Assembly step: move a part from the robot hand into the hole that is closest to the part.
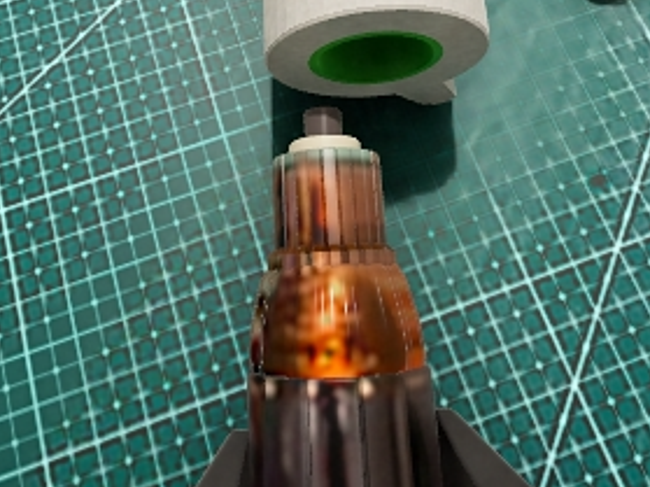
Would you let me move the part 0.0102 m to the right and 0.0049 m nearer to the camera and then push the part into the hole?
Yes. It's already straight, so go ahead.
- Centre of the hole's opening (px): [375, 60]
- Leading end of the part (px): [322, 111]
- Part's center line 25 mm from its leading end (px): [330, 251]
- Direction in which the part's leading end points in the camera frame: [-0.05, -0.96, 0.29]
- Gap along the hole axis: 0.0072 m
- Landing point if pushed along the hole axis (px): [320, 74]
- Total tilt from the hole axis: 1.7°
